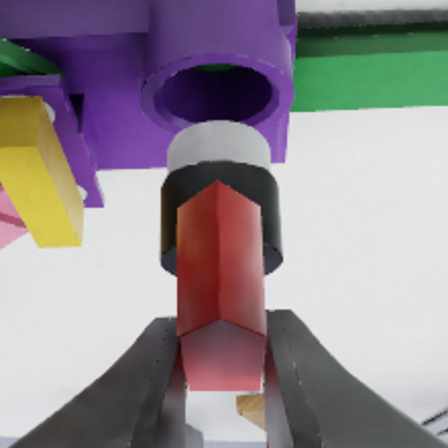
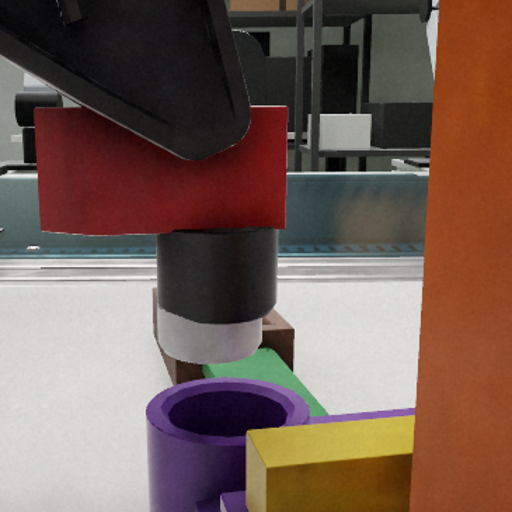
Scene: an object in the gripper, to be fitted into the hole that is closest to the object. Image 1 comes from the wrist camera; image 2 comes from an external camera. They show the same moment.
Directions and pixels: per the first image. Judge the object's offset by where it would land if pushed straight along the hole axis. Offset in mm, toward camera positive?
3.7 mm
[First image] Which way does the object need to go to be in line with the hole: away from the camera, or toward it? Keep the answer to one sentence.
It needs to go away from the camera.
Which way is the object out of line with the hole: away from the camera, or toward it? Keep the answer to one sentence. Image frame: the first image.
It is out of line toward the camera.
